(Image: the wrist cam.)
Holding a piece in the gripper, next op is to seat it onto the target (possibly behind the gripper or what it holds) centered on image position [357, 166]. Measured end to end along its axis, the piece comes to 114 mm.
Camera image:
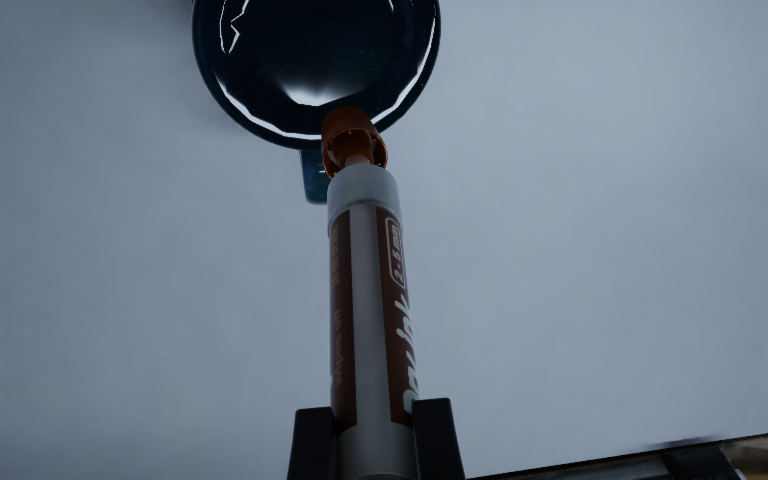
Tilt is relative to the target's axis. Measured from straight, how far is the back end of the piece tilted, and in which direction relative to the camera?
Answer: 10°, away from the camera
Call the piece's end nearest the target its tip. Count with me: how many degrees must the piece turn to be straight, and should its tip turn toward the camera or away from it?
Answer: 10 degrees, away from the camera.
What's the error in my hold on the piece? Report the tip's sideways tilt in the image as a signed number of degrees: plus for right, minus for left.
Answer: 7°
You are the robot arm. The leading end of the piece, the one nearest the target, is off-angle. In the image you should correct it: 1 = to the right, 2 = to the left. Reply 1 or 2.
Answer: 2
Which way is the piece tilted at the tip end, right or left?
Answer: Right
